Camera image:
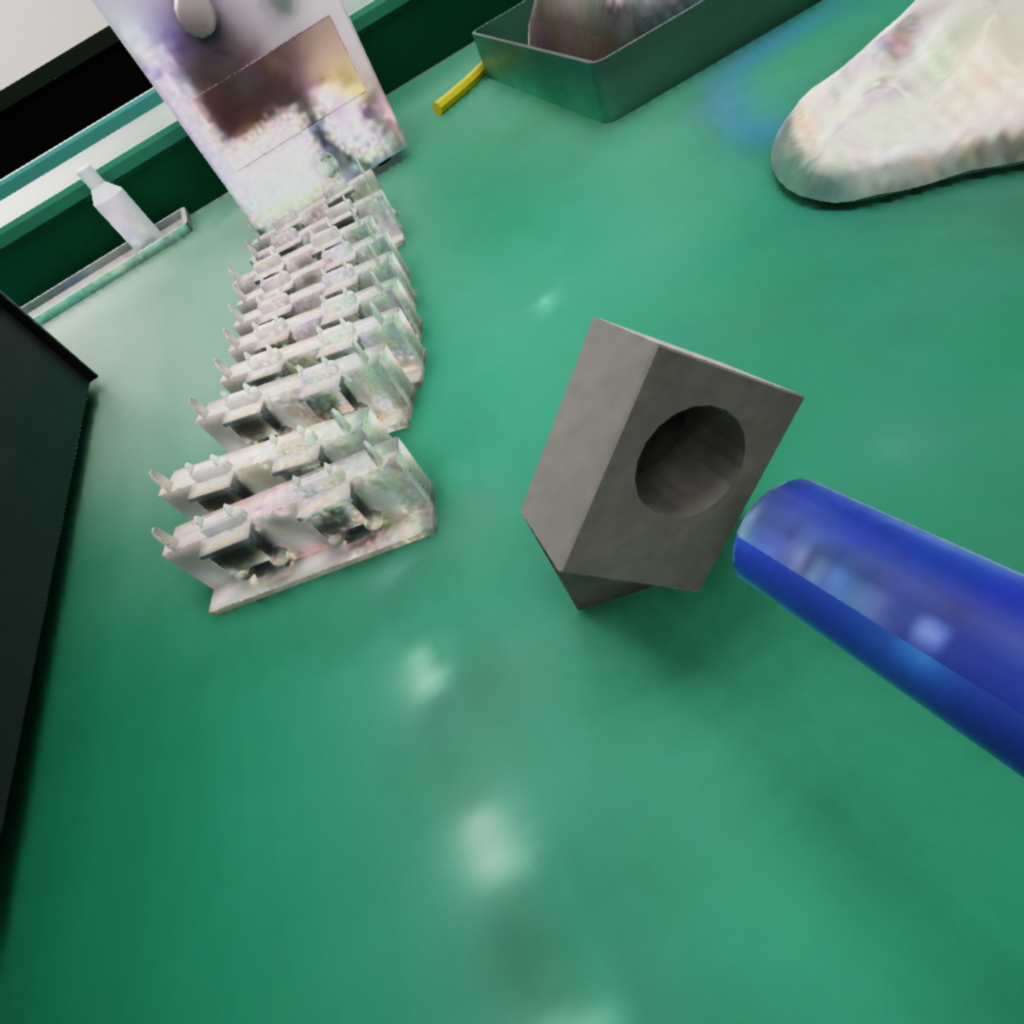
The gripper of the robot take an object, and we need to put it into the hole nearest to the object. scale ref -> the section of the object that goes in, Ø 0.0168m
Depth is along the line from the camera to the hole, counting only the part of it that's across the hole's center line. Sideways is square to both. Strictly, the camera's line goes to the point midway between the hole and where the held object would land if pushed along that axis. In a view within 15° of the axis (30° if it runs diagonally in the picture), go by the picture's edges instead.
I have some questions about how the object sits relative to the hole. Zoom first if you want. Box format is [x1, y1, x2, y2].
[514, 310, 1024, 820]
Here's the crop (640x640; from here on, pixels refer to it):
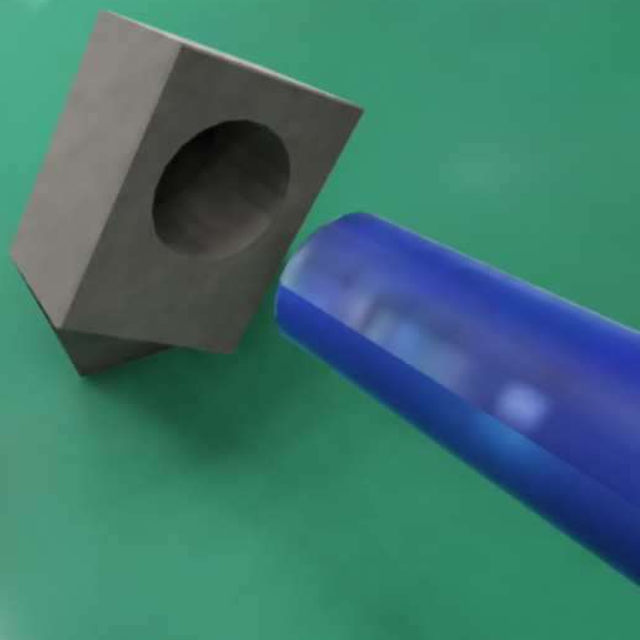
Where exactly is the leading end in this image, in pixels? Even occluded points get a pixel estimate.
(322,274)
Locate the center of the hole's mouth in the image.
(222,194)
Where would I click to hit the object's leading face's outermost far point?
(351,296)
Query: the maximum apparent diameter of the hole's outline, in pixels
158 px
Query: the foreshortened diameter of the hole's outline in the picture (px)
117 px
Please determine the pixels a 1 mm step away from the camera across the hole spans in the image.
5.7
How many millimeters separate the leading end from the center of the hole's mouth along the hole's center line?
19.4 mm
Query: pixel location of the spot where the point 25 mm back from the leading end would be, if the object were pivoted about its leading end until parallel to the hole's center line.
(521,419)
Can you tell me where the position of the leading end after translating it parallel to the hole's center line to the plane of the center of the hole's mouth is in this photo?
(228,204)
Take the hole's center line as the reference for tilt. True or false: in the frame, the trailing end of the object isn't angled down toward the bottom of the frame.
True
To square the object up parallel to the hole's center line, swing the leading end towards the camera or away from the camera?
Away
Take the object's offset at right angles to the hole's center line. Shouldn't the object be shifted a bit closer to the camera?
Yes
